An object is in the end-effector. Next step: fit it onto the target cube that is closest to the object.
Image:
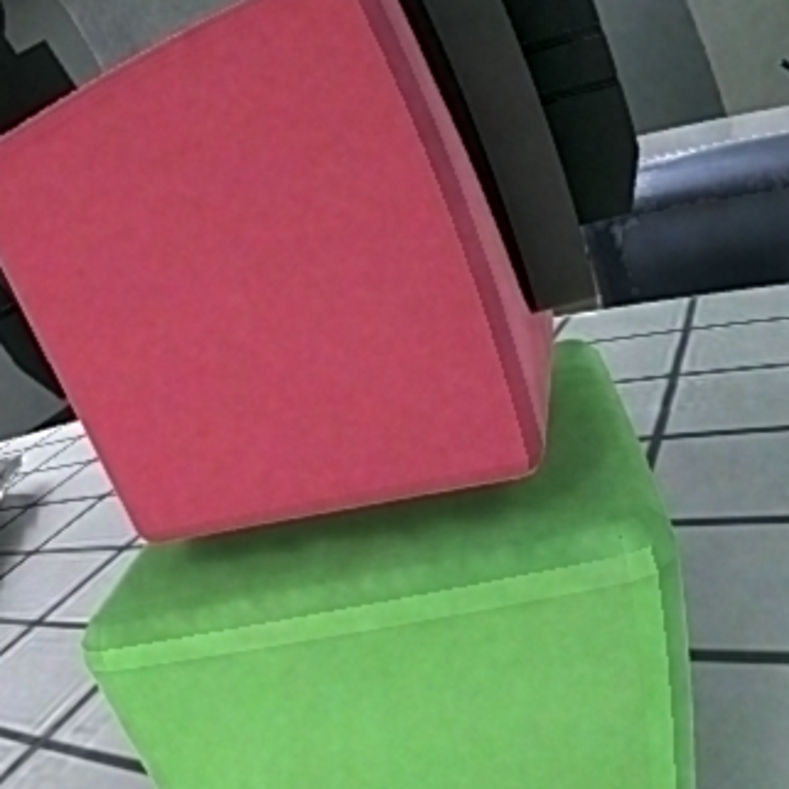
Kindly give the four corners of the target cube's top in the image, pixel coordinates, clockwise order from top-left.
(223, 428), (584, 328), (661, 516), (67, 634)

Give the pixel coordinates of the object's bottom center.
(373, 425)

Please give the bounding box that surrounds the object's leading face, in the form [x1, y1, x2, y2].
[137, 326, 557, 554]

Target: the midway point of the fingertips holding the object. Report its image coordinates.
(322, 267)

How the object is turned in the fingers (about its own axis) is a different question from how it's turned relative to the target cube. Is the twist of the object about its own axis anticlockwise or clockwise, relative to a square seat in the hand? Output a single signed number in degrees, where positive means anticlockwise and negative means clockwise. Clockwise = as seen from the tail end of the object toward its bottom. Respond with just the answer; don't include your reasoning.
-6.7

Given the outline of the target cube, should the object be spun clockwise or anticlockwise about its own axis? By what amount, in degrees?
Anticlockwise, 6.4°

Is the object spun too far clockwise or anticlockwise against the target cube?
clockwise

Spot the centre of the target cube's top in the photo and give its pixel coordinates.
(372, 454)

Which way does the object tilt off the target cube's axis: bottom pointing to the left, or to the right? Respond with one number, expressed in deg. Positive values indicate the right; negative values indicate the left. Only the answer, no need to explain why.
0.3

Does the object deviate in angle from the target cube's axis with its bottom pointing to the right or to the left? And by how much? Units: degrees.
Right, 0.3°

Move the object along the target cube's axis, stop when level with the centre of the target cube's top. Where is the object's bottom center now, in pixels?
(382, 452)

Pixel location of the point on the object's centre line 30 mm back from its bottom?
(245, 121)

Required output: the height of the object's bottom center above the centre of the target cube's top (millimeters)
2.9 mm

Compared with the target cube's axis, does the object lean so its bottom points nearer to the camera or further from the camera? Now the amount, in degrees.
Further, 0.6°

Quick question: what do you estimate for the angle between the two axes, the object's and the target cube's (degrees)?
0.7°
